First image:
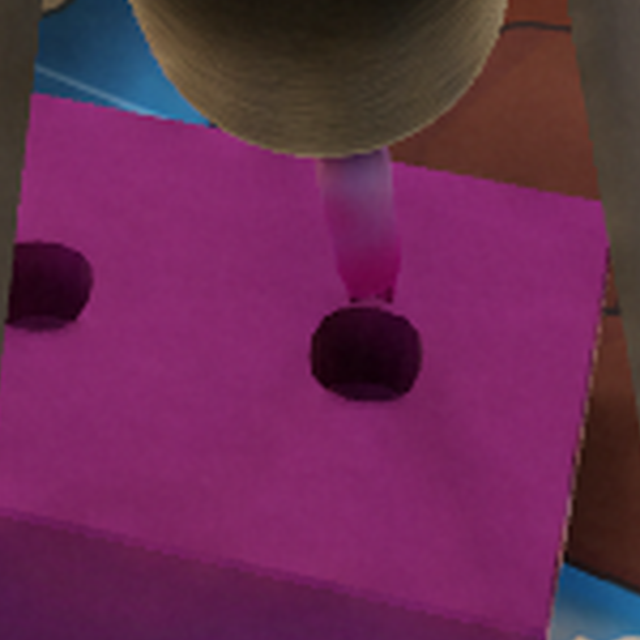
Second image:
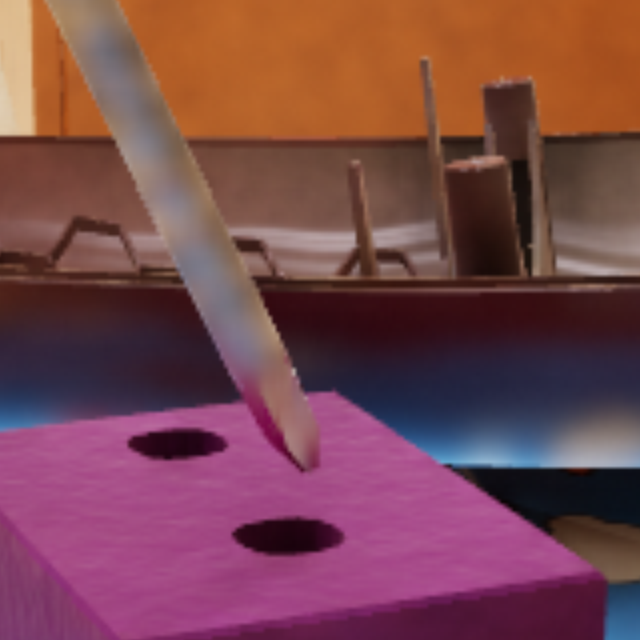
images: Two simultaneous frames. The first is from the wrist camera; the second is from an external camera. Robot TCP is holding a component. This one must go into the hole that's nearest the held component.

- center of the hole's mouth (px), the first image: (366, 353)
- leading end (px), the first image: (373, 292)
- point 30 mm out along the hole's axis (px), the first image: (380, 99)
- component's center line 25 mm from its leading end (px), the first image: (361, 216)
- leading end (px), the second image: (310, 470)
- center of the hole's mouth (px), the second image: (288, 536)
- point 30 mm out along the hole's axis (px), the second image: (286, 171)
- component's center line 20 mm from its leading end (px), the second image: (209, 263)
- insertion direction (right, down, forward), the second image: [0.02, 0.97, 0.26]
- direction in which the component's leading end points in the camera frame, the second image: [0.41, 0.82, 0.39]
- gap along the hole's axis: 5.3 mm
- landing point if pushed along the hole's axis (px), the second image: (310, 532)
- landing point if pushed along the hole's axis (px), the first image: (370, 333)

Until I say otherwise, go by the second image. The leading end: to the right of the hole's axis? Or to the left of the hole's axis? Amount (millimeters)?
1.8 mm right

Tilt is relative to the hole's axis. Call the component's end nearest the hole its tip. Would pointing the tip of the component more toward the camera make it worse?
No

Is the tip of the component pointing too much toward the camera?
No

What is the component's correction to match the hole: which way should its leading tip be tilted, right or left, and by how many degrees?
Left, 22.8 degrees

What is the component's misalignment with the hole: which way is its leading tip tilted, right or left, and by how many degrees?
Right, 22.8 degrees

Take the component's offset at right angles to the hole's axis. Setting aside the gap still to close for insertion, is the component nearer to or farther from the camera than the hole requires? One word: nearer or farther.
farther

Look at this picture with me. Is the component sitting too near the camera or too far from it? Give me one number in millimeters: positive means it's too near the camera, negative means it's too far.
-0.7 mm

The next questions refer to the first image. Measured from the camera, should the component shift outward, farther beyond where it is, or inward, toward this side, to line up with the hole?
Inward

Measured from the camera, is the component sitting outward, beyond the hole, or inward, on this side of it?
Outward

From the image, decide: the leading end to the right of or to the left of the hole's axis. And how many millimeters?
0.3 mm right
